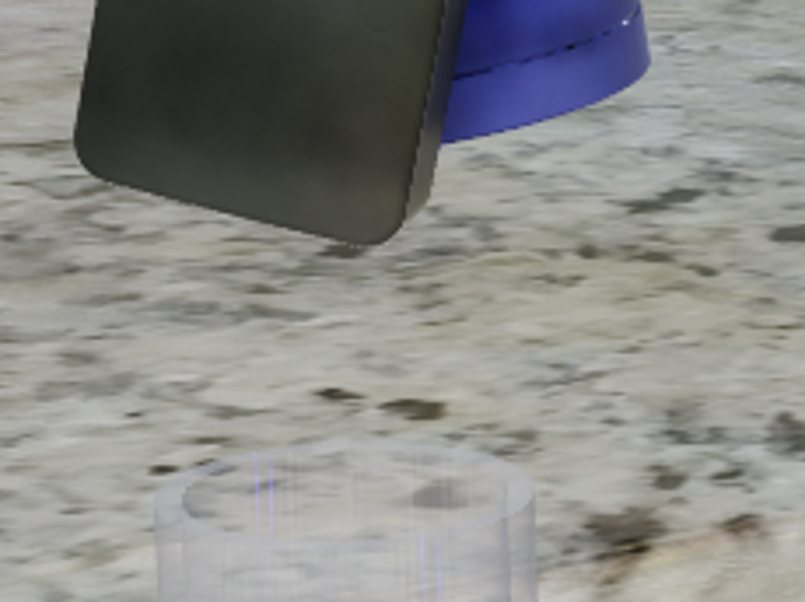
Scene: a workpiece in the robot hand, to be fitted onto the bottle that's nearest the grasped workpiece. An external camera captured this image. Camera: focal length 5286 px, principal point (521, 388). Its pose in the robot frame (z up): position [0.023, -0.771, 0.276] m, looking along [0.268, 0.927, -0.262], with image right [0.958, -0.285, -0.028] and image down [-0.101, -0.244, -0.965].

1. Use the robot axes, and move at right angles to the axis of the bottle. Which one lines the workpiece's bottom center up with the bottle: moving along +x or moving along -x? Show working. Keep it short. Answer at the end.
Move right ≈ -5.5 mm, along [0.97, -0.25, 0.00]
Move farther from the camera ≈ 0.3 mm, along [0.25, 0.97, 0.00]
x: -5.5 × 0.97 + 0.3 × 0.25 = -5.3 mm
Answer: -x

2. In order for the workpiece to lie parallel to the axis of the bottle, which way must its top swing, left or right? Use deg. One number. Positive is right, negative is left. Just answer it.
+8

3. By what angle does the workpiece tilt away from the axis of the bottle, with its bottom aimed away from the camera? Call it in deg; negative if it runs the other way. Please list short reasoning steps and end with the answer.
If it were straight, the workpiece would be seen about 78° from end-on
It's seen about 79° from end-on
Its top leans 79 - 78 = 1° farther from the camera, so its bottom points closer to the camera
Answer: -1

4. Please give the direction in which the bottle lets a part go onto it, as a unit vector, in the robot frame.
[0.00, 0.00, -1.00]

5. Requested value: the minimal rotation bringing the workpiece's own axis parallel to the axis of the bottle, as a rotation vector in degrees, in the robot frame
[3, 7, 0]

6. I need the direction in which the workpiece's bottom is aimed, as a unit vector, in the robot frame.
[0.12, -0.05, -0.99]

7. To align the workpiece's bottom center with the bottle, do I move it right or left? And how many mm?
5.5 mm left

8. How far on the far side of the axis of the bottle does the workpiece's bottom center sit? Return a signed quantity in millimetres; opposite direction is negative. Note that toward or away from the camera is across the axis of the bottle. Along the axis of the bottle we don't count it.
-0.3

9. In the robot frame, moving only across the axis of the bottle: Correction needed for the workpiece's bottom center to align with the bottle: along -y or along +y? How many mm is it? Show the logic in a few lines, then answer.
Move right ≈ -5.5 mm, along [0.97, -0.25, 0.00]
Move farther from the camera ≈ 0.3 mm, along [0.25, 0.97, 0.00]
y: -5.5 × -0.25 + 0.3 × 0.97 = 1.7 mm
Answer: 1.7 mm +y

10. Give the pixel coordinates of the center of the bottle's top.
(344, 493)

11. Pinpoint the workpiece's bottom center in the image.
(414, 104)

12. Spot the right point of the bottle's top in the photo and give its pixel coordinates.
(536, 486)

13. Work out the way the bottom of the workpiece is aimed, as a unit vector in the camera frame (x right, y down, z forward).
[0.16, 0.96, 0.24]

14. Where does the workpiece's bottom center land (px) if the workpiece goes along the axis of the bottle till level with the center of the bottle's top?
(427, 491)
